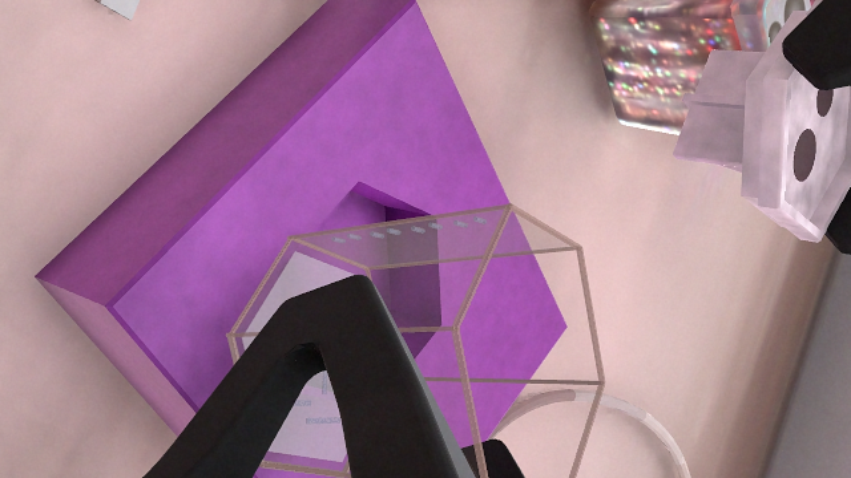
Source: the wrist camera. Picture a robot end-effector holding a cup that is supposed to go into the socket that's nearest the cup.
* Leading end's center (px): (314, 359)
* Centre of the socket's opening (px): (367, 299)
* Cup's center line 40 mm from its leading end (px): (519, 359)
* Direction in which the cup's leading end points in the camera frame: [-0.83, 0.06, 0.55]
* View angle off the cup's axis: 50.2 degrees
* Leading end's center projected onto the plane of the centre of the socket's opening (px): (288, 349)
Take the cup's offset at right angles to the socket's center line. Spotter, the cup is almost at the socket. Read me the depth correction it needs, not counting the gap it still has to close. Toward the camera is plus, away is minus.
-14 mm
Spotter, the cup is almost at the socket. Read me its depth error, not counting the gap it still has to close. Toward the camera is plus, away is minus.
+14 mm
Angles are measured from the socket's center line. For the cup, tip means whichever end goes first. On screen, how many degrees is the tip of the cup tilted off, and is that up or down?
15.6°, down
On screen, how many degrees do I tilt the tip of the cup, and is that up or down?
15.6°, up
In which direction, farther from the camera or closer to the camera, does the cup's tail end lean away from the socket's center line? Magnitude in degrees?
Farther, 5.3 degrees
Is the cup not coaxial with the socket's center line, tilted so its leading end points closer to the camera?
Yes
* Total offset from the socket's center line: 20 mm
